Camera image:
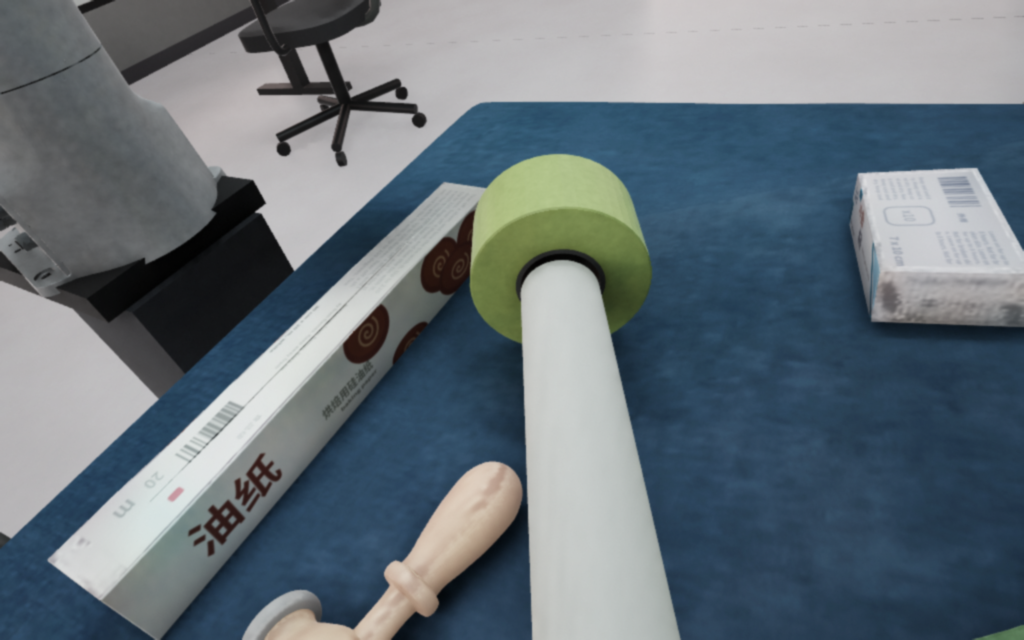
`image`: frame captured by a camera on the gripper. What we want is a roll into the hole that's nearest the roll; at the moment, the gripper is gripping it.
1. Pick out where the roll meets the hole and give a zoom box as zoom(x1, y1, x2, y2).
zoom(320, 180, 720, 580)
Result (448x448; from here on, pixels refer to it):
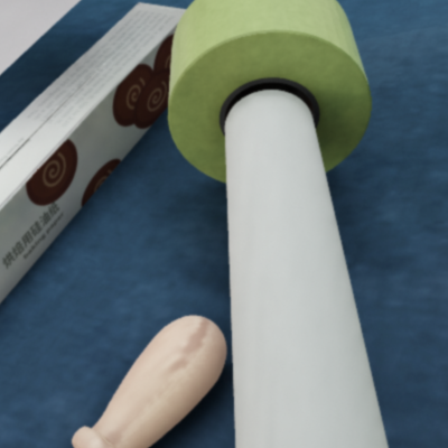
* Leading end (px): [269, 127]
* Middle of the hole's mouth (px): [269, 118]
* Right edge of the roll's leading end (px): [313, 122]
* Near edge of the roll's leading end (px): [264, 89]
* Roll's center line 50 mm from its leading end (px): [279, 210]
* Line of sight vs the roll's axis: 35°
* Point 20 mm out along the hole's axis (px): [273, 151]
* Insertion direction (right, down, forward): [-0.01, -0.68, 0.74]
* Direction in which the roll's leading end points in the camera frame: [-0.01, -0.60, 0.80]
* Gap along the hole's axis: 6.1 mm
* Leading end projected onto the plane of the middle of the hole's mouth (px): [267, 117]
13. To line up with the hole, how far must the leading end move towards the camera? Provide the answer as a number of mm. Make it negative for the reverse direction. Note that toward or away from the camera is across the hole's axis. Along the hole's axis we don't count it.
-0.4
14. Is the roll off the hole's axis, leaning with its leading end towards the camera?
No
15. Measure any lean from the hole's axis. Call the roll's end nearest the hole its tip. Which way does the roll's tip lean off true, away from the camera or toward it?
Away
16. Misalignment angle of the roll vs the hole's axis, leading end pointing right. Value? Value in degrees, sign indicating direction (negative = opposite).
-1
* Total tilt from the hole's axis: 6°
